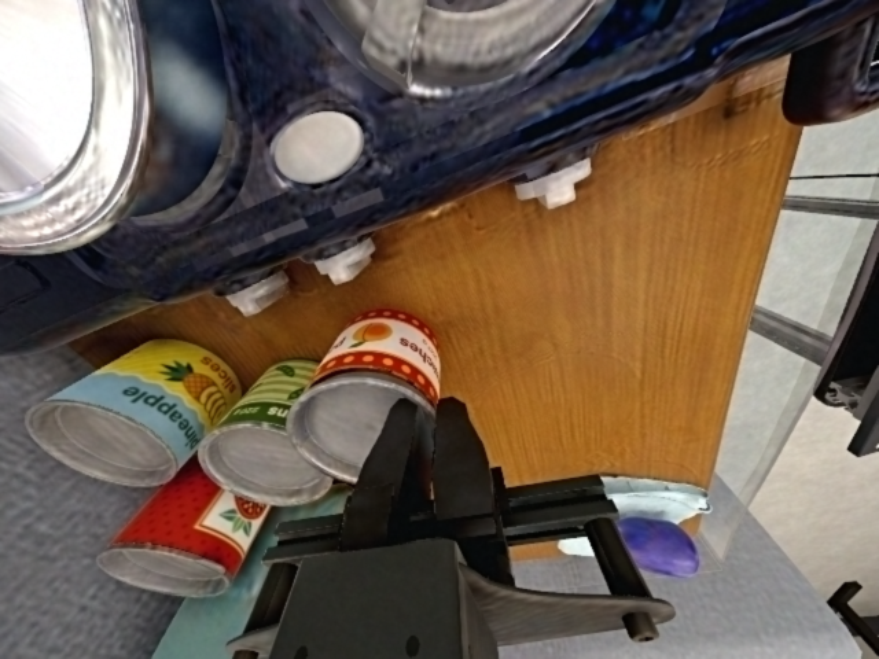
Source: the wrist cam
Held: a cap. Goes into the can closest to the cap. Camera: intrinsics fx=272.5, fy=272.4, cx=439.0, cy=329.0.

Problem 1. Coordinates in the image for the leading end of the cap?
[371, 423]

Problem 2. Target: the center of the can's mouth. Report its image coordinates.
[369, 420]

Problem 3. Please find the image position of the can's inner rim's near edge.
[384, 370]

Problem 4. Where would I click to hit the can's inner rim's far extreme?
[358, 459]

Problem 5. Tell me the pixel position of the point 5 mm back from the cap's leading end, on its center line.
[369, 433]

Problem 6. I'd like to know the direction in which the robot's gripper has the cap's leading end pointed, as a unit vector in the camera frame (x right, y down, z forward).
[0.01, -0.49, 0.87]

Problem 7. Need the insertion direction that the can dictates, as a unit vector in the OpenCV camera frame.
[0.02, -0.50, 0.87]

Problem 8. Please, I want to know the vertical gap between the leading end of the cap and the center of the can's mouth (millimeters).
5 mm

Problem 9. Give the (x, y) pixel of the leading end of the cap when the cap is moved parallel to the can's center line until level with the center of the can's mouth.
[374, 415]

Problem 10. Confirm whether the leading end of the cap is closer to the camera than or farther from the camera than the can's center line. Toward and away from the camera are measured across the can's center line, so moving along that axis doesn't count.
closer

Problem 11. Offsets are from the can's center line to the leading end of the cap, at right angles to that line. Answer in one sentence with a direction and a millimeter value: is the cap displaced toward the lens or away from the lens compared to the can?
It is displaced 4 mm toward the lens.

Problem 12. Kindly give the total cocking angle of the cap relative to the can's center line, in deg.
0 degrees
